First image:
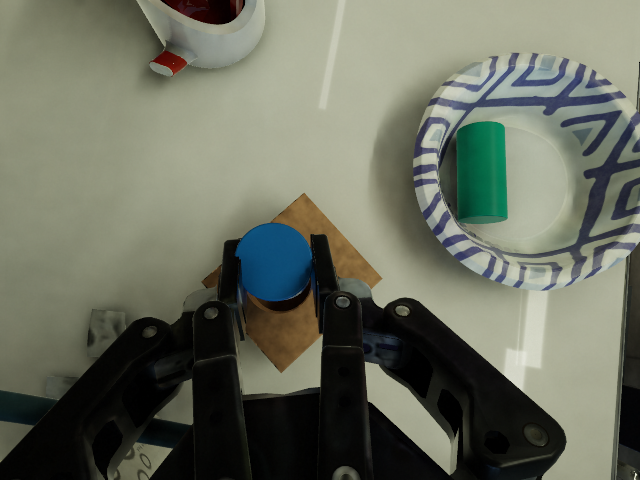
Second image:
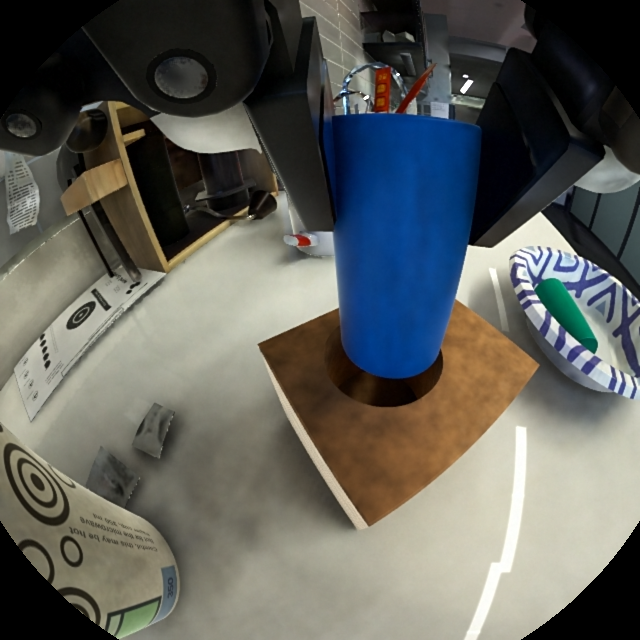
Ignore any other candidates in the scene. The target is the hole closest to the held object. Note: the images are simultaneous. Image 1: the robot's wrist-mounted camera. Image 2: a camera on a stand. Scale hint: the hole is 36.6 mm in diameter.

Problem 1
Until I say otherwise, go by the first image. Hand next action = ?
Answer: Move the held object 4.0 mm toward the bottom of the picture. Then push it straight in.
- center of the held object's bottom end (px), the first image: [281, 270]
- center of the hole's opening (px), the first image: [278, 278]
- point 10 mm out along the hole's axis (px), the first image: [278, 277]
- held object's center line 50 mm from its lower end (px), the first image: [277, 261]
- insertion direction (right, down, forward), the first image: [-0.06, 0.14, 0.99]
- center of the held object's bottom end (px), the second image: [390, 338]
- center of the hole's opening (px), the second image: [384, 352]
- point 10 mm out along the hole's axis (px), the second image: [387, 329]
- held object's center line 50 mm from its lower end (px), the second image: [405, 162]
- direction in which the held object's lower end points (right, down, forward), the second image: [0.09, 0.74, 0.67]
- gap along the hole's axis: 2.3 mm
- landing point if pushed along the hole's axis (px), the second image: [390, 343]
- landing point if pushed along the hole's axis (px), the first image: [282, 270]
